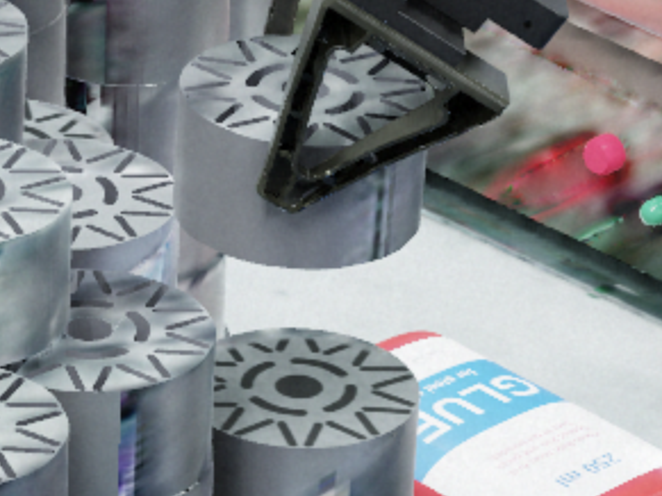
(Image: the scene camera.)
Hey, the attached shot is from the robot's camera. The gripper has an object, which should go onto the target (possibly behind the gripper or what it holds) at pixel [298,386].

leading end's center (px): (296, 210)
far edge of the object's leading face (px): (299, 154)
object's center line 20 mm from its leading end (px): (300, 151)
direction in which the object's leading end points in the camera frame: [-0.07, 0.87, 0.48]
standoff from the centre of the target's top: 60.3 mm
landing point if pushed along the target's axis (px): (287, 385)
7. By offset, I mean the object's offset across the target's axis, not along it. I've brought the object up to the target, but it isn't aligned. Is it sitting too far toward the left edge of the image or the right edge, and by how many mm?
The left edge, 3.4 mm
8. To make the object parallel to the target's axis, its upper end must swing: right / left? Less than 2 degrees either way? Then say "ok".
ok
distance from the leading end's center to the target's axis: 3.4 mm
